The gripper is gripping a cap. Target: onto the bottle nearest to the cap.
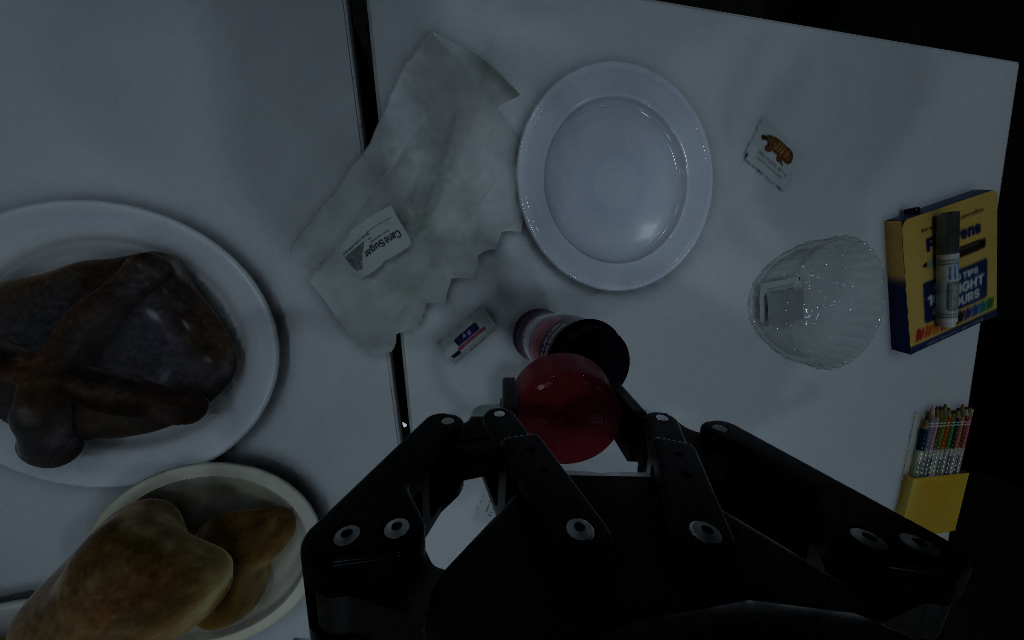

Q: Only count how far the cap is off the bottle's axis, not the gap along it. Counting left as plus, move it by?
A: -27 mm
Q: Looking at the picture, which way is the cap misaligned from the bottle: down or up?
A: Down
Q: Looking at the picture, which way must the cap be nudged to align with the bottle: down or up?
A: Up
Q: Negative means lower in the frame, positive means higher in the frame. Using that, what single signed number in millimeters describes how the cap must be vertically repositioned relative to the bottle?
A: +11 mm
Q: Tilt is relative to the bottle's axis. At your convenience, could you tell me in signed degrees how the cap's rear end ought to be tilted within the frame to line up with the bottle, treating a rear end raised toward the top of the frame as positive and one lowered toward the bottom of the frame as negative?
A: +12°
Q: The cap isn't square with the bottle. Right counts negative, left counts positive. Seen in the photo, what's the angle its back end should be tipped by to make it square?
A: -13°
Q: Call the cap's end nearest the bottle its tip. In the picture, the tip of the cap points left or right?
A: right
